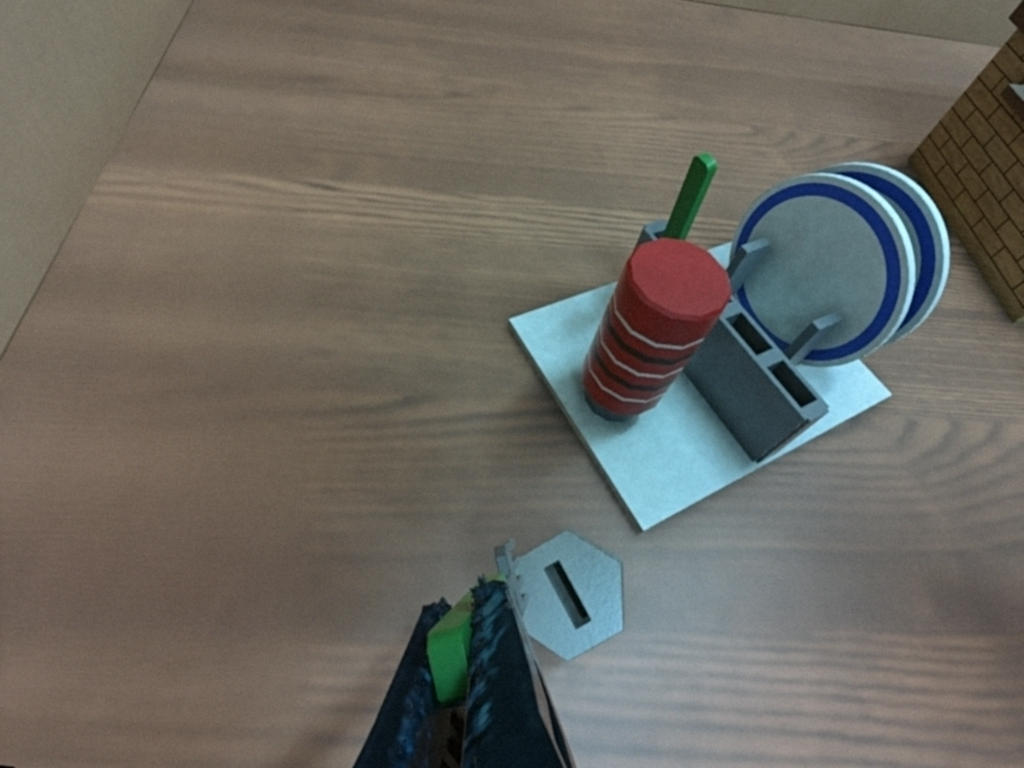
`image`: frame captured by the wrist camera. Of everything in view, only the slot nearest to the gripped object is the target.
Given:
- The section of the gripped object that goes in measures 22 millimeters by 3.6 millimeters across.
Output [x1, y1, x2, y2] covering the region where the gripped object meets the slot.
[430, 420, 630, 620]
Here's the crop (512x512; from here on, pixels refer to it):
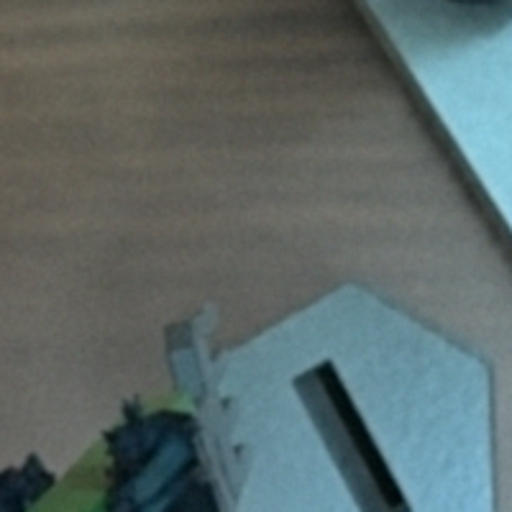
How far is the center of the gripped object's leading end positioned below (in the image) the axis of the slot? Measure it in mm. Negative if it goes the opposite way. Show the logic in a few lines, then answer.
Leading end at (222, 380), slot at (351, 445)
Gap along the axis ≈ 28.5 mm
Pushed straight in, it lands at (258, 368)
Its miss has a component of 75.6 px toward the top of the picture
Scale that way ≈ 6.8 px/mm
Offset = 75.6 / 6.8 = 11.1 mm
Answer: -11.1
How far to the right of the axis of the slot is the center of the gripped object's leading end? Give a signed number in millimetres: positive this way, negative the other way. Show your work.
Leading end at (222, 380), slot at (351, 445)
Gap along the axis ≈ 28.5 mm
Pushed straight in, it lands at (258, 368)
Its miss has a component of 91.1 px to the left
Scale that way ≈ 6.39 px/mm
Offset = 91.1 / 6.39 = 14.3 mm
Answer: -14.3
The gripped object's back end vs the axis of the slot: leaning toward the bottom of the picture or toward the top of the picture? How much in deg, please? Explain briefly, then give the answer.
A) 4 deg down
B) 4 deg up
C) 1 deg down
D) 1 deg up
Leading end at (222, 380)
20 mm back along its center line: (208, 402)
If it were straight, that would be at (191, 390)
The difference has a component of 12.2 px toward the bottom of the picture
At about 8.42 px/mm, that's 12.2 / 8.42 = 1.4 mm
Its back end leans asin(1.4 / 20) = 4° that way, so its leading end points toward the top of the picture
Answer: A
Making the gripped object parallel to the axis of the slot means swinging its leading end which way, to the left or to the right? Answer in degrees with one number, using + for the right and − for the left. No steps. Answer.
6
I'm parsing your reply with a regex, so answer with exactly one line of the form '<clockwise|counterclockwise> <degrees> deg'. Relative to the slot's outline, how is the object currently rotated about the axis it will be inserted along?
clockwise 15 deg
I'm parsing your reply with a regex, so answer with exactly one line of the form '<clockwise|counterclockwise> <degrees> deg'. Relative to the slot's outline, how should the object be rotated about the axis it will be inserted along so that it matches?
counterclockwise 15 deg
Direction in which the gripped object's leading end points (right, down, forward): [0.10, 0.18, 0.98]
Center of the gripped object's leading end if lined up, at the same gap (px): (327, 468)
